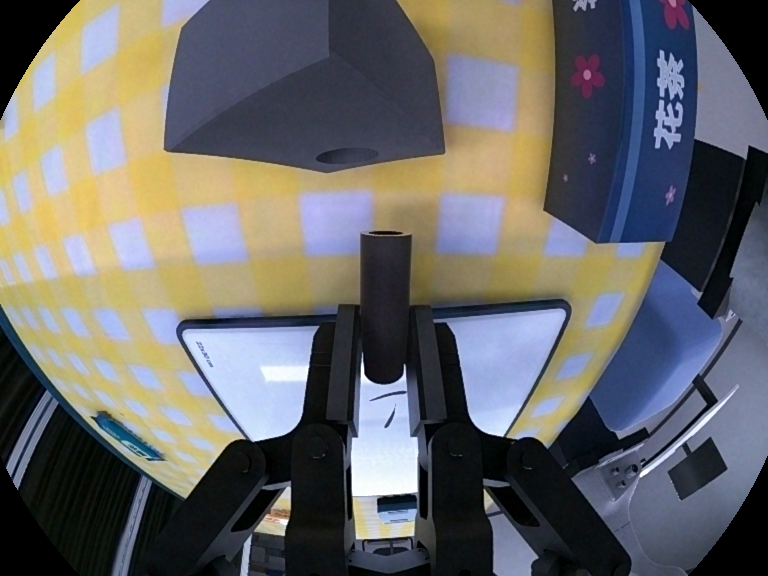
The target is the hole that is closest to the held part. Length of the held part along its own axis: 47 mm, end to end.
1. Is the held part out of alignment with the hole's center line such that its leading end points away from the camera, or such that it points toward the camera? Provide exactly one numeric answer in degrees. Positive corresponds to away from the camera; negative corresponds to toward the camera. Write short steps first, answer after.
If it were straight, the held part would be seen about 91° from end-on
It's seen about 94° from end-on
Its rear end leans 94 - 91 = 3° away from the camera, so its leading end points toward the camera
Answer: -3
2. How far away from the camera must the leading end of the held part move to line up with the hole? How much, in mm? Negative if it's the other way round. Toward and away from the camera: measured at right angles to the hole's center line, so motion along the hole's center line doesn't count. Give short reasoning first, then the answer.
Leading end at (385, 231), hole at (347, 156)
Gap along the axis ≈ 20.8 mm
Pushed straight in, it lands at (380, 161)
Its miss has a component of 7.6 px away from the camera
Scale that way ≈ 0.85 px/mm
Offset = 7.6 / 0.85 = 8.9 mm
Answer: -8.9
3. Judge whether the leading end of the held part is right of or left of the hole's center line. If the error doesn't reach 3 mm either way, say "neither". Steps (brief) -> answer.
Leading end at (385, 231), hole at (347, 156)
Gap along the axis ≈ 20.8 mm
Pushed straight in, it lands at (380, 161)
Its miss has a component of 33.4 px right
Scale that way ≈ 3.65 px/mm
Offset = 33.4 / 3.65 = 9.2 mm
Answer: right
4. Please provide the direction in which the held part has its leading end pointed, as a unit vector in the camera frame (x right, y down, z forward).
[0.01, -0.96, -0.27]
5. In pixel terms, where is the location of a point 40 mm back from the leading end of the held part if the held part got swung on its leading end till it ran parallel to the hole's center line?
(394, 358)
